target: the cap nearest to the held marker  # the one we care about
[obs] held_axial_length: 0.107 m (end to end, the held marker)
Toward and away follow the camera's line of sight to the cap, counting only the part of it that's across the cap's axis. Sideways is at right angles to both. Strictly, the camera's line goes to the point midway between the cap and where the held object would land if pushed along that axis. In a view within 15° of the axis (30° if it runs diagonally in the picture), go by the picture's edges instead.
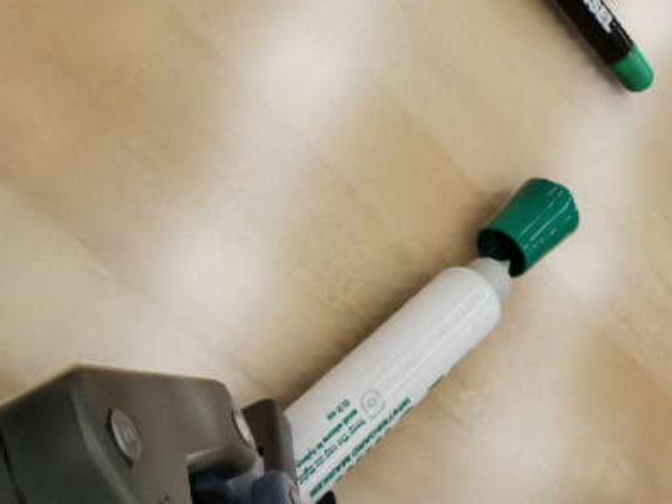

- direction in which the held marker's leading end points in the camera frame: [0.68, -0.49, 0.54]
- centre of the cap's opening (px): x=500, y=253
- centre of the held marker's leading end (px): x=508, y=261
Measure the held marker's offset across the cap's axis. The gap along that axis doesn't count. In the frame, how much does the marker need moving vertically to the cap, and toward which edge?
2.8 mm, toward the top edge
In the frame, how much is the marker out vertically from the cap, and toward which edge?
2.8 mm, toward the bottom edge
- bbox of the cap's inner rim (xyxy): [477, 229, 524, 276]
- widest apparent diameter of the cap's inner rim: 56 px
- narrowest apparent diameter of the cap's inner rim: 34 px
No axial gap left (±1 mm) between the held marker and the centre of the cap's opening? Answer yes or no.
yes
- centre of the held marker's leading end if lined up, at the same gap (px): x=500, y=253
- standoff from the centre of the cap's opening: 0.3 mm
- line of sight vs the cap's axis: 51.6 deg
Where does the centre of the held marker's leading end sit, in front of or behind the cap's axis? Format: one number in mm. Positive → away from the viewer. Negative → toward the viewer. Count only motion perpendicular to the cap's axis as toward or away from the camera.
-0.2
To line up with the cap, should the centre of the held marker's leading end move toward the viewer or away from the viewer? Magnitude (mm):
away, 0.2 mm
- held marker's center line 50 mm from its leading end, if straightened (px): x=379, y=387
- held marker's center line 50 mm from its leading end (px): x=378, y=383
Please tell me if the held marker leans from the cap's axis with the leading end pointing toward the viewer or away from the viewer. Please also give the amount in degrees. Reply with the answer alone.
away, 1.1 deg
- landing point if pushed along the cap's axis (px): x=509, y=260
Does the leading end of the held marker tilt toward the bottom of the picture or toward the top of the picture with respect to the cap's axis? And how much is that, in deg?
down, 0.9 deg
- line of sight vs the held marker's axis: 50.6 deg
